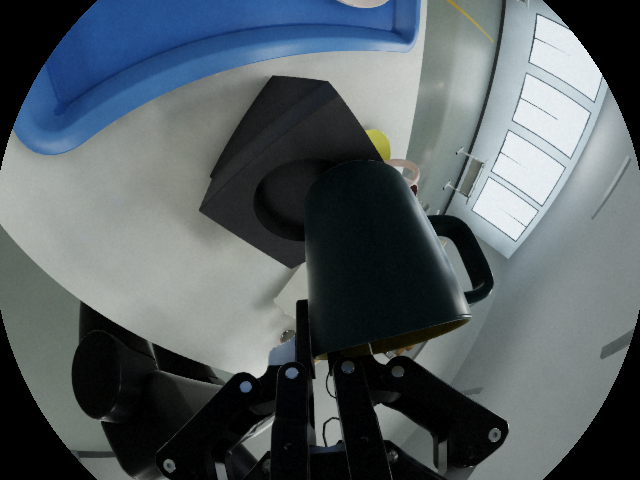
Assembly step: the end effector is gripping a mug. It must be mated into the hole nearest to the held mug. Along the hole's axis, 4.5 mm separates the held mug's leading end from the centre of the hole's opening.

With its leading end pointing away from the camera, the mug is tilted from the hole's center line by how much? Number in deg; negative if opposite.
-5

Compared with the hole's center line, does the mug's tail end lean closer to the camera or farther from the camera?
farther

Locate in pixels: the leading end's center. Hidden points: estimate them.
(355, 199)

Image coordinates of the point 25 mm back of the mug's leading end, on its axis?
(364, 226)

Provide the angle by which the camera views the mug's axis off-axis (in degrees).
47

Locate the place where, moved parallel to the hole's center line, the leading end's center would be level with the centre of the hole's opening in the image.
(354, 195)

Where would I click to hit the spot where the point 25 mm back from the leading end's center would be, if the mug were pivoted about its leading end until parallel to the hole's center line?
(364, 223)
